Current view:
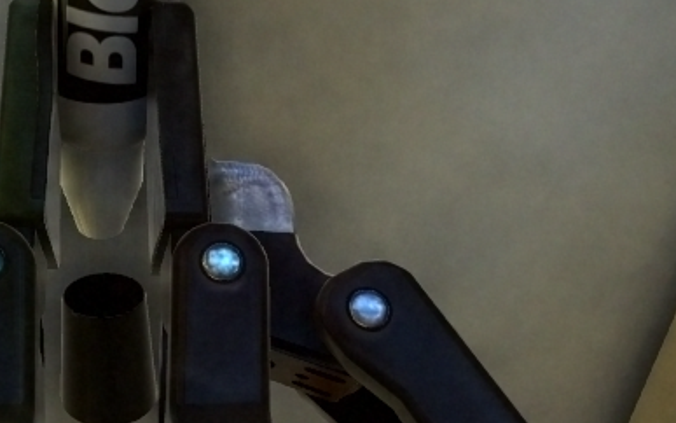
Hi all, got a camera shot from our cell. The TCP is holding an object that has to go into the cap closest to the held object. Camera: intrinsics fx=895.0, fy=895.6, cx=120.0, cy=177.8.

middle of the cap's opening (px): (103,294)
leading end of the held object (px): (100,226)
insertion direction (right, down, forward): [0.04, 0.90, 0.44]
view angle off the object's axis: 58°
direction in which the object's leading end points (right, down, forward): [-0.02, 0.87, 0.49]
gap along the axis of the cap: 14.5 mm
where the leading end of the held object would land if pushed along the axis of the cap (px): (104,295)

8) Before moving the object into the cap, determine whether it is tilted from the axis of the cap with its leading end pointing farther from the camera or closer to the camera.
farther

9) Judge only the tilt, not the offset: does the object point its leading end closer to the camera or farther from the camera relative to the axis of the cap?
farther

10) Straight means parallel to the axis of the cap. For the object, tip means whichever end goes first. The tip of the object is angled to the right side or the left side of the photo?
It is angled to the left side.

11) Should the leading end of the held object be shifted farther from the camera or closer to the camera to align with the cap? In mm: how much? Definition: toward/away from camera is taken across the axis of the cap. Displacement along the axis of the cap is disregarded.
0.4 mm farther
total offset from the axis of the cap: 0.4 mm
